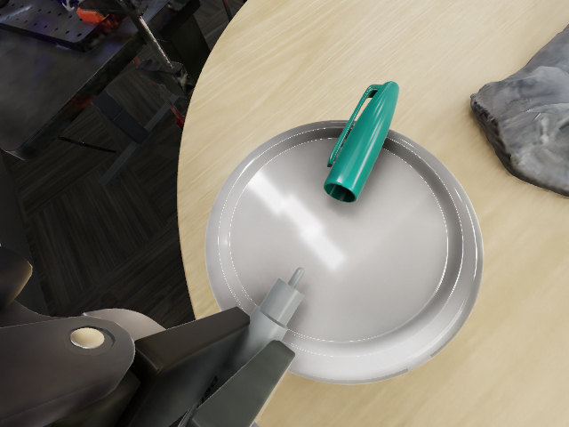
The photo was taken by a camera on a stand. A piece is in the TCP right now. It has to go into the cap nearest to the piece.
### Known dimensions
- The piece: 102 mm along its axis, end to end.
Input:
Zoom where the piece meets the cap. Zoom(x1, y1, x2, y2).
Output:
zoom(130, 147, 410, 427)
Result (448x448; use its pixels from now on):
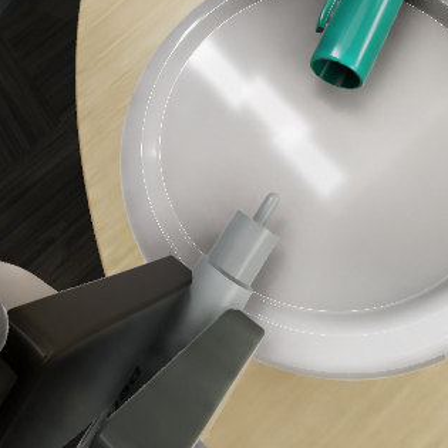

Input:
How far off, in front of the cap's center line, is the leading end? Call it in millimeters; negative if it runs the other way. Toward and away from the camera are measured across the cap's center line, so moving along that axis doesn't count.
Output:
0.0

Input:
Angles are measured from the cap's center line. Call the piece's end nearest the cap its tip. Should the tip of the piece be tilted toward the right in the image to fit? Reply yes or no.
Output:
no

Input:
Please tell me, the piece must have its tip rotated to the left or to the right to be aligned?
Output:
To the left.

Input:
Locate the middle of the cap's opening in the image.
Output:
[335, 73]

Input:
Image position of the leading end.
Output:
[276, 193]

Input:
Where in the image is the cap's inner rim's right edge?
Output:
[359, 84]

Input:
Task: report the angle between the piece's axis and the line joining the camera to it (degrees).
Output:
85°

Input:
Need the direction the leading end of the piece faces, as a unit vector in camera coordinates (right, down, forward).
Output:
[0.55, -0.80, 0.23]

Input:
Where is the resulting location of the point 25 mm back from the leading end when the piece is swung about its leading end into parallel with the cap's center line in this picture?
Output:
[214, 321]

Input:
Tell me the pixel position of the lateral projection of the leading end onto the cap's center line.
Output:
[277, 193]

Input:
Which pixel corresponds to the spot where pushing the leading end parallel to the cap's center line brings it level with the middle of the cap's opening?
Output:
[334, 73]

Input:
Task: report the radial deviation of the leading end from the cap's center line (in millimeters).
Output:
0.2 mm
